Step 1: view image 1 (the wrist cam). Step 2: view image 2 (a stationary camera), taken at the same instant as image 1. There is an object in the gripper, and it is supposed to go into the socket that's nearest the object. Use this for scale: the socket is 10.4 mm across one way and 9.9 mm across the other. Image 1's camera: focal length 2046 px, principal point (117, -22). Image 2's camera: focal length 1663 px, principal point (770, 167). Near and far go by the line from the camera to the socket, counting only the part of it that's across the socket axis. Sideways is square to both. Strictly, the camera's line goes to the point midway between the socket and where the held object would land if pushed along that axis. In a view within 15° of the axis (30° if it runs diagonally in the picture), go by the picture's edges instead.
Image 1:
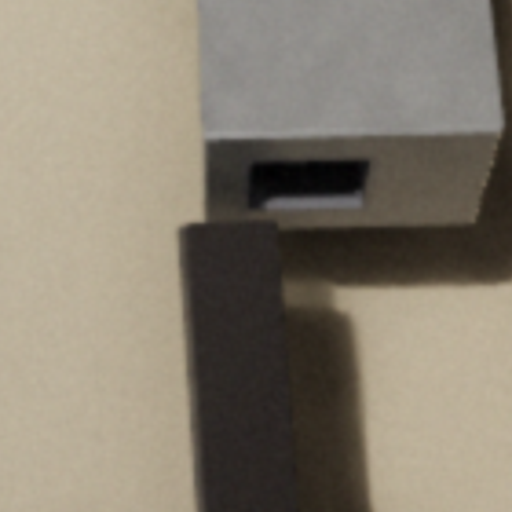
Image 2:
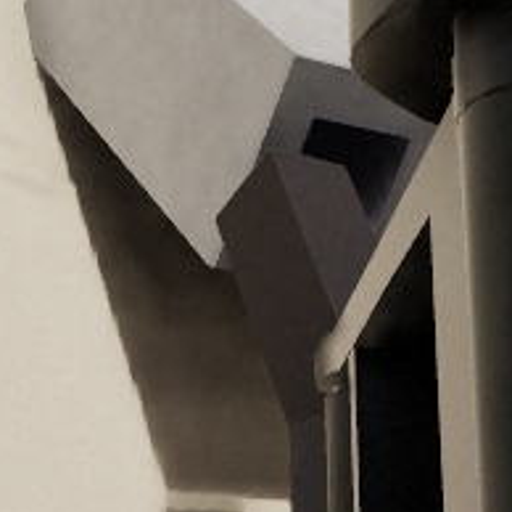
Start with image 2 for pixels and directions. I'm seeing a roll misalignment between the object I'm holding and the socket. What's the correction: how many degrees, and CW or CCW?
4.5° CCW
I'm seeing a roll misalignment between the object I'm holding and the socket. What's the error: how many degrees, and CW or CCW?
4.5° CW
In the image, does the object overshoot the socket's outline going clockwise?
Yes.
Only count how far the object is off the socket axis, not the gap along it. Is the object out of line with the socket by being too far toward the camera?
Yes
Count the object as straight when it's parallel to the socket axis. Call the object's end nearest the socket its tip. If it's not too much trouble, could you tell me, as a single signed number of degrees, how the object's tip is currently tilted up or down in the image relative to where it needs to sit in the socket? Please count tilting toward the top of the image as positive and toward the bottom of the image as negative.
+17.3°
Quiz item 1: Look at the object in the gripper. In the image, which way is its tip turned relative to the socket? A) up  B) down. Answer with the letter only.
A
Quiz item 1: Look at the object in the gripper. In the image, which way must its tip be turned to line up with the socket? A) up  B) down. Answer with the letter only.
B
